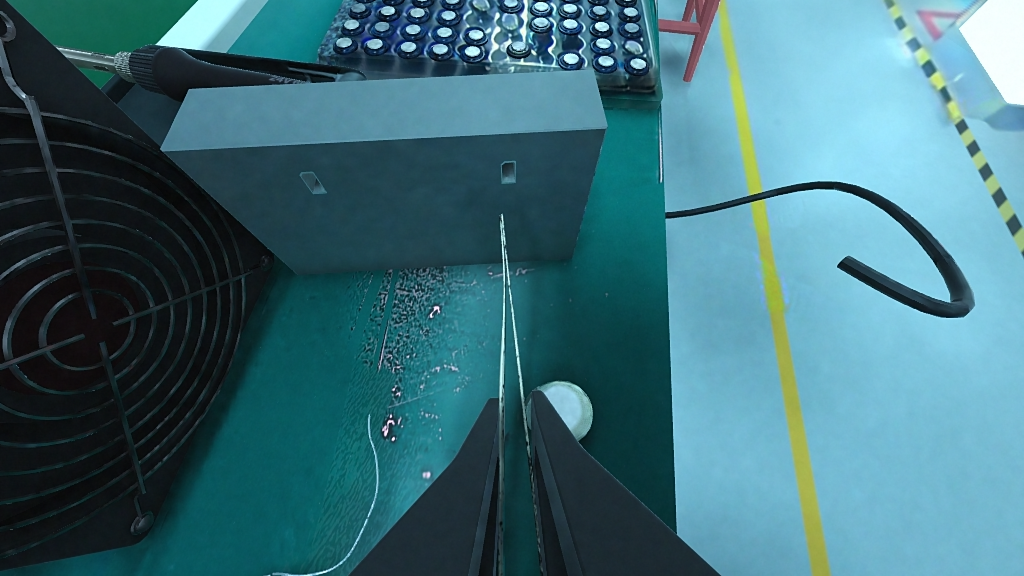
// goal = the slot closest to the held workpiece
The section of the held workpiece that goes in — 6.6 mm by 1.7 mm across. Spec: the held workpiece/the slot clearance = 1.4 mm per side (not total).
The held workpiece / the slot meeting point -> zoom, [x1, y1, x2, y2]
[370, 140, 590, 360]
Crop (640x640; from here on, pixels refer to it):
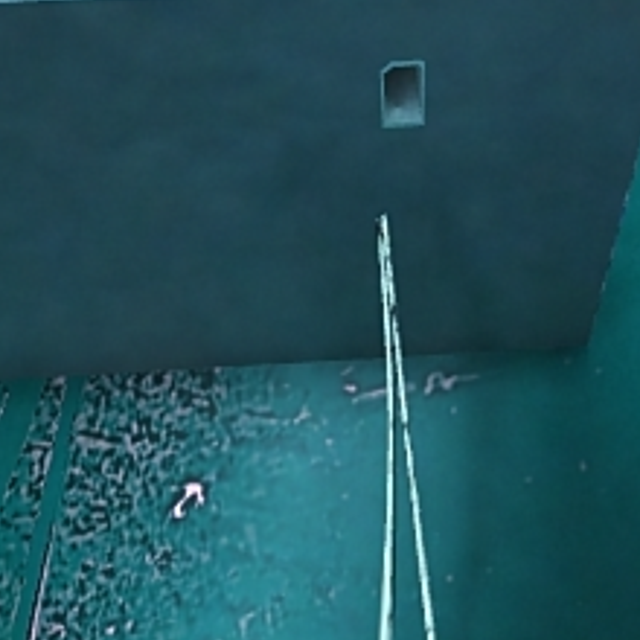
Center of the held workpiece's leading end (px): x=382, y=224
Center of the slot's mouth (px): x=402, y=95
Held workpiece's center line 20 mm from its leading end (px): x=392, y=400
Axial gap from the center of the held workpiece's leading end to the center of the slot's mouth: 0.0191 m
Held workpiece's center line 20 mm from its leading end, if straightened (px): x=392, y=381
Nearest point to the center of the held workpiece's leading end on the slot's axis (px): x=413, y=224
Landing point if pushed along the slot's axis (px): x=374, y=94
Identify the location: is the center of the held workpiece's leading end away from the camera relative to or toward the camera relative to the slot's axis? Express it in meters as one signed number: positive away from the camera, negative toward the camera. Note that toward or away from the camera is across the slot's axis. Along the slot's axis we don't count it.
-0.0004
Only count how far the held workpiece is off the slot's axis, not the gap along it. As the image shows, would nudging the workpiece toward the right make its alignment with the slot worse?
No
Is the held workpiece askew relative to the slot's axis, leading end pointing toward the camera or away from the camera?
Toward
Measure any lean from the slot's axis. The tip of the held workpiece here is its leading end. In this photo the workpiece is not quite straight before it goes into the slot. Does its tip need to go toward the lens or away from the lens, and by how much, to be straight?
Away from the lens, 16°
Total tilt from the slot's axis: 16°
